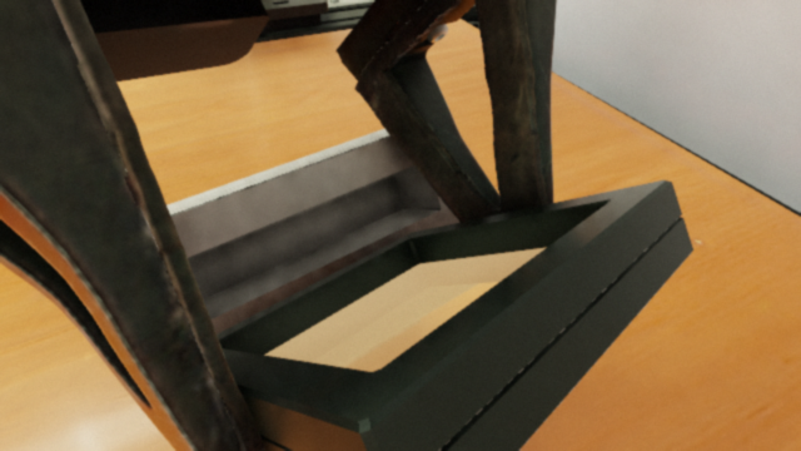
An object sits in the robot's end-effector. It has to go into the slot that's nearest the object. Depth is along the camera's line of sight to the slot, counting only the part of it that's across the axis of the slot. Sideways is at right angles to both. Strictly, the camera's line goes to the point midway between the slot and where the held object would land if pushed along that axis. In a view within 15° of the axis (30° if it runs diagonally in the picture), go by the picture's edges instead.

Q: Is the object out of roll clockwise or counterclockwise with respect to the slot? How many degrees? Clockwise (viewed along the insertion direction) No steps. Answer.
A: 1° clockwise

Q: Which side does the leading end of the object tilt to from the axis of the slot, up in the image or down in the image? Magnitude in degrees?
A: 13° down

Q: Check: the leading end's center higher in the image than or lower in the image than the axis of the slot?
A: Lower

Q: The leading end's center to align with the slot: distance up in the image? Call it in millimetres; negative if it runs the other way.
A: 18.6

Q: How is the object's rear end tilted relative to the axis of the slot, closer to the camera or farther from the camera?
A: Farther
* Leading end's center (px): (320, 311)
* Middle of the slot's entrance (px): (327, 232)
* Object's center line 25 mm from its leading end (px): (382, 310)
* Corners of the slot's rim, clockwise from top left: (173, 263), (426, 160), (441, 209), (201, 324)
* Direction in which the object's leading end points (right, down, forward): [-0.61, 0.14, 0.78]
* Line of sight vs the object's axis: 29°
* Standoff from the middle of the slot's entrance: 9.4 mm
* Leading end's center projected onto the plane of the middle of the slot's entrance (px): (306, 303)
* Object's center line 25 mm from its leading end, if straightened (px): (369, 338)
